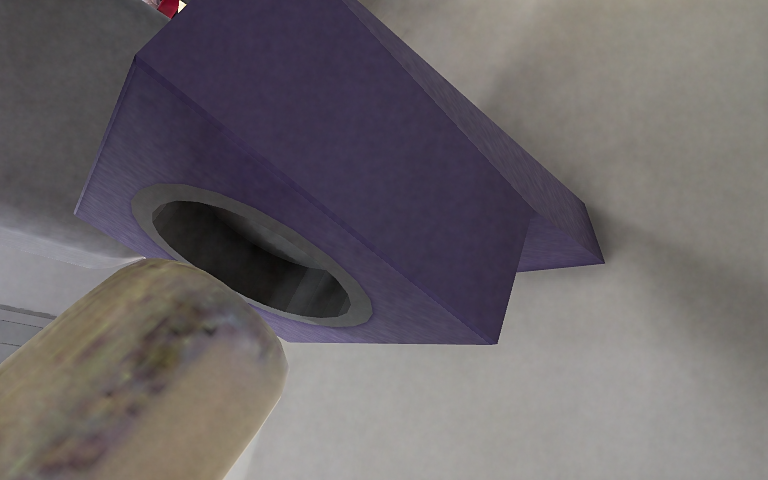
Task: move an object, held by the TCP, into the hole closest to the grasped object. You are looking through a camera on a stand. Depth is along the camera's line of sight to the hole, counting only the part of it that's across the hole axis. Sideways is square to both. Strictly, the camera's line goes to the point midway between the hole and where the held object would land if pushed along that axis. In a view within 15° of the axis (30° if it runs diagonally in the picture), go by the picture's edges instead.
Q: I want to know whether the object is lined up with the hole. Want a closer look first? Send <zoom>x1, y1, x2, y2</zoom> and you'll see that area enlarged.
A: <zoom>40, 60, 460, 480</zoom>
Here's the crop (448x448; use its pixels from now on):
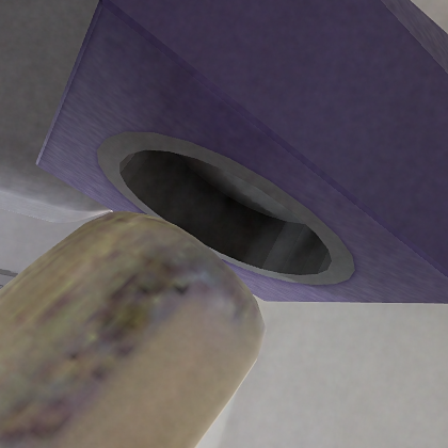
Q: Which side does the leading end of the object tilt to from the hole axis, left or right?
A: right
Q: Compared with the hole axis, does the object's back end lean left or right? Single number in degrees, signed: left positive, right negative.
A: 12
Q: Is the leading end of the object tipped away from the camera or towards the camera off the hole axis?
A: away
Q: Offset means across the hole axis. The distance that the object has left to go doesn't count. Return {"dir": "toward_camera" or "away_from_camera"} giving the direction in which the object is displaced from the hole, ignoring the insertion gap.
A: {"dir": "away_from_camera"}
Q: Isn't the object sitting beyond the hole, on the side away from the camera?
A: Yes
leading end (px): (195, 266)
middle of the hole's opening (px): (224, 221)
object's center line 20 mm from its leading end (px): (119, 348)
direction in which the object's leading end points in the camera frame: [0.49, -0.66, 0.57]
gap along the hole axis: 10.4 mm
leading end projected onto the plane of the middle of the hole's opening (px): (221, 224)
